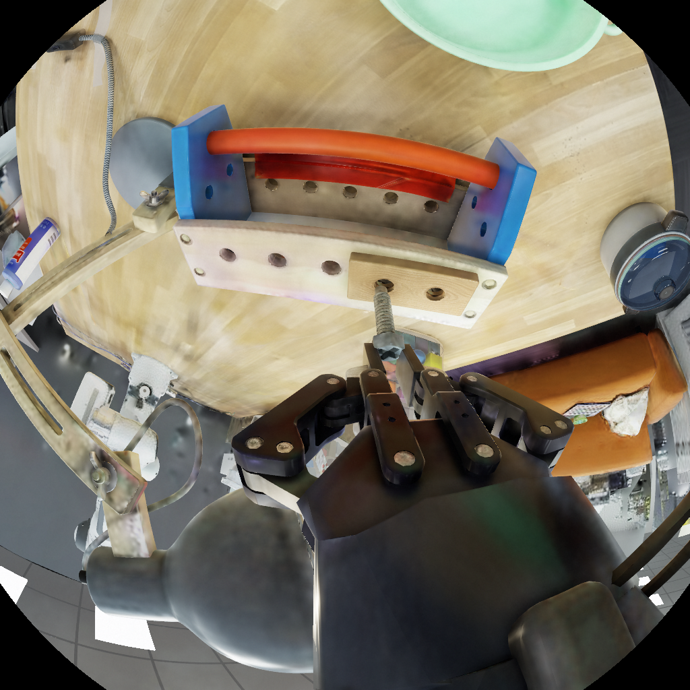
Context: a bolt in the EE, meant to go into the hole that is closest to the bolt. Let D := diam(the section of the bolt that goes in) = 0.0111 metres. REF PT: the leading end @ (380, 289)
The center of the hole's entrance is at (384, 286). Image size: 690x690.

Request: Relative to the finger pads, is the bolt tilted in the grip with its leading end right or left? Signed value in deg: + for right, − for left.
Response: 0

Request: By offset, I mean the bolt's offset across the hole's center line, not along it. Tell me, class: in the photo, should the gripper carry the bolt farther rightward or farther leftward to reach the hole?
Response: It should carry it farther rightward.

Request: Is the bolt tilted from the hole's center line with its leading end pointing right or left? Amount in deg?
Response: left, 10 degrees

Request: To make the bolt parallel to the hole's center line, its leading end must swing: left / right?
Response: right

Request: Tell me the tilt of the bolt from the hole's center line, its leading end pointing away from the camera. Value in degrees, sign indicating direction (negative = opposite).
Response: 1
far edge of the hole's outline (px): (383, 292)
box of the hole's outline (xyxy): [374, 279, 393, 292]
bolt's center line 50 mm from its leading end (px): (388, 352)
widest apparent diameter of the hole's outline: 20 px
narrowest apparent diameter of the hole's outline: 13 px
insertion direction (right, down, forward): [0.15, -0.85, 0.50]
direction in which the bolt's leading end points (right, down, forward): [-0.02, -0.85, 0.52]
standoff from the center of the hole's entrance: 2 mm
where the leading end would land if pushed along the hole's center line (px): (380, 286)
